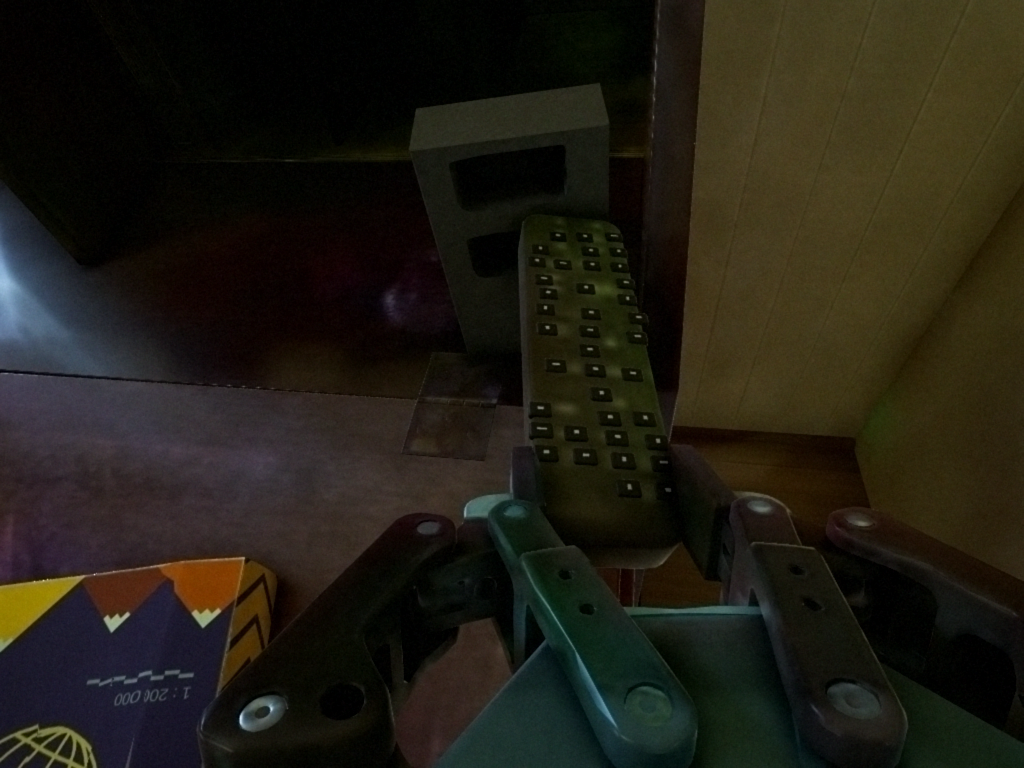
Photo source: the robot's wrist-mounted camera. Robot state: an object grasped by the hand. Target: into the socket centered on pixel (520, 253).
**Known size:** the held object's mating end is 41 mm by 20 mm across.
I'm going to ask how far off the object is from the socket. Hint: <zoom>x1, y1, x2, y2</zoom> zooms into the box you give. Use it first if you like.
<zoom>380, 0, 820, 440</zoom>
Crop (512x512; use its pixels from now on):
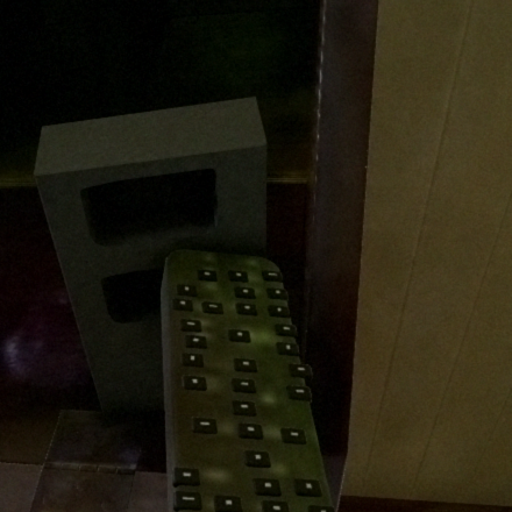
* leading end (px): [217, 272]
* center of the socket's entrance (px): [163, 294]
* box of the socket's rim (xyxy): [99, 261, 224, 324]
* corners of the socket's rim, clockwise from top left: [99, 275], [221, 261], [224, 312], [110, 324]
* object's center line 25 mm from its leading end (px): [223, 316]
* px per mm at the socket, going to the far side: 2.1
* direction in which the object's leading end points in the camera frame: [-0.02, -0.78, 0.63]
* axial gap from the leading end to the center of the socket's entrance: 2 mm
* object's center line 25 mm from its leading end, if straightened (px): [223, 317]
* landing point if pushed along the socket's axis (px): [216, 268]
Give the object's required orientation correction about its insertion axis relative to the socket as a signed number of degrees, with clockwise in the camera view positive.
-15°
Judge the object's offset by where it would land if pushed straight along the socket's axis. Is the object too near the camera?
Yes
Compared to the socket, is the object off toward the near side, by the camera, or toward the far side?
Toward the near side, 10 mm.
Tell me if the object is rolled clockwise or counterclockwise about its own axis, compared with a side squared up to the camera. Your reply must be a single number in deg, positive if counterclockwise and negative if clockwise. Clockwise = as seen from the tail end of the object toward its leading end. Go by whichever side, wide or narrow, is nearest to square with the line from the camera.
-18
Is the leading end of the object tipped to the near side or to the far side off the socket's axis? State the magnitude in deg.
1 degree to the far side
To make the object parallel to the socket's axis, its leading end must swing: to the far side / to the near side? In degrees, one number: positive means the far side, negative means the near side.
-1
